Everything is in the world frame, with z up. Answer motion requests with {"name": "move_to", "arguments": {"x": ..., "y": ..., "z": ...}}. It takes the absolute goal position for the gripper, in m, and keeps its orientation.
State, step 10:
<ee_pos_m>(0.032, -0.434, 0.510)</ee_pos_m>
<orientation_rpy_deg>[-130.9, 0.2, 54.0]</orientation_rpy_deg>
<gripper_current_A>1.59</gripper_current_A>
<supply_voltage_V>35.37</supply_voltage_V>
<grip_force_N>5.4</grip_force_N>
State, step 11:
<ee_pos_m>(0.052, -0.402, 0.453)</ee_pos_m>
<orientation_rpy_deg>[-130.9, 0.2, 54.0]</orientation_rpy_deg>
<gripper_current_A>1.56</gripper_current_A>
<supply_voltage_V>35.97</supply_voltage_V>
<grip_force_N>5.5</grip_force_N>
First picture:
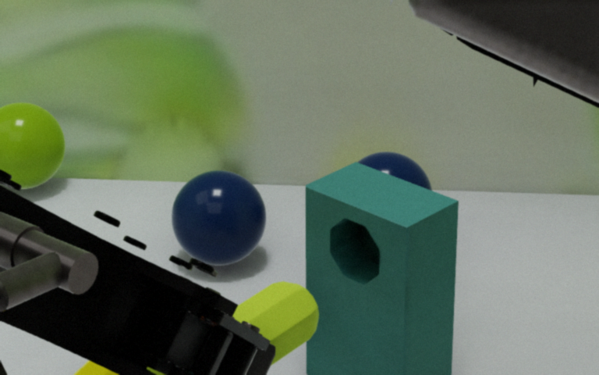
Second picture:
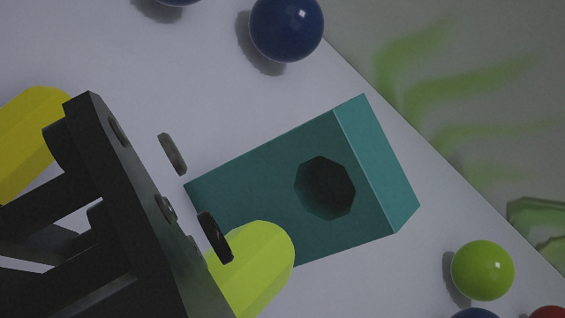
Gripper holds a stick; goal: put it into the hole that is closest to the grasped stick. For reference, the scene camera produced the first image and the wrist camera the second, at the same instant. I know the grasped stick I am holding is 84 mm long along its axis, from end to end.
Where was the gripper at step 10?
(0.032, -0.434, 0.510)
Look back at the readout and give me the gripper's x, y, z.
(0.052, -0.402, 0.453)
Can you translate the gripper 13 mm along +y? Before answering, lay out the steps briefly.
Now at (0.052, -0.402, 0.453)
Move by (0.000, 0.013, 0.000)
x: 0.052 + 0.000 = 0.052
y: -0.402 + 0.013 = -0.389
z: 0.453 + 0.000 = 0.453
Answer: {"name": "move_to", "arguments": {"x": 0.052, "y": -0.389, "z": 0.453}}
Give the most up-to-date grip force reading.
5.5 N
